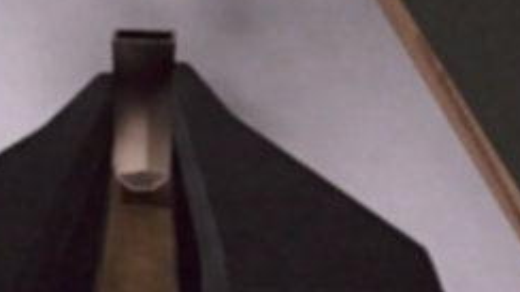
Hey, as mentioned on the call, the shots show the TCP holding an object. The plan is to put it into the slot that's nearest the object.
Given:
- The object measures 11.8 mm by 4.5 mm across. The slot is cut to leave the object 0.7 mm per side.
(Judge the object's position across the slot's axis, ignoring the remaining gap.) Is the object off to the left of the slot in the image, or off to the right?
It's off to the left.
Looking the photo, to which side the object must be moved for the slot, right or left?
Right
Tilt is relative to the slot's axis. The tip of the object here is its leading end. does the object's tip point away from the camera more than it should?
no
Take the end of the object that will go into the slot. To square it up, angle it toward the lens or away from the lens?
Away from the lens
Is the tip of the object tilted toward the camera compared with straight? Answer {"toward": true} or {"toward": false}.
{"toward": true}
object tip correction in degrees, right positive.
-11.5
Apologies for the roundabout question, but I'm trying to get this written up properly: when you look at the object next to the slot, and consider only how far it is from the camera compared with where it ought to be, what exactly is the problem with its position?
It's too close to the camera
